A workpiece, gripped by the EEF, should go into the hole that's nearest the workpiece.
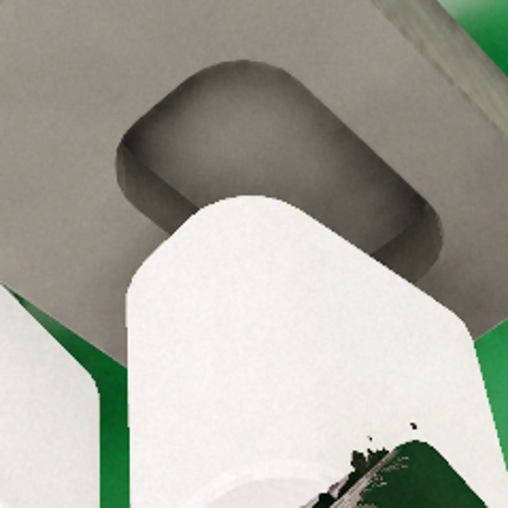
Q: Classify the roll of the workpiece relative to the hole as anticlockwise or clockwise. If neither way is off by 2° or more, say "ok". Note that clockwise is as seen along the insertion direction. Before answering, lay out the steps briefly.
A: Across its leading end, its midline runs from [234, 384] to [379, 258]
Matched to the hole, that would run from [226, 378] to [387, 265]
So it's rolled about 7° anticlockwise
=> Anticlockwise

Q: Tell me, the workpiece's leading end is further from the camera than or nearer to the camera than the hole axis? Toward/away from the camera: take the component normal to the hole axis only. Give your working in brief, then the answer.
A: Leading end at [304, 323], hole at [285, 206]
Gap along the axis ≈ 15.7 mm
Pushed straight in, it lands at [292, 243]
Its miss has a component of 37.1 px further from the camera
Scale that way ≈ 5.99 px/mm
Offset = 37.1 / 5.99 = 6.2 mm
=> Further

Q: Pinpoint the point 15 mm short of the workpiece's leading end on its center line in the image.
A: [317, 410]

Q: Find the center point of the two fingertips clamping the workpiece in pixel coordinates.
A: [434, 487]

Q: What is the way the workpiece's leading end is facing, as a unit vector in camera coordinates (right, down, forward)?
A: [-0.11, -0.72, 0.69]
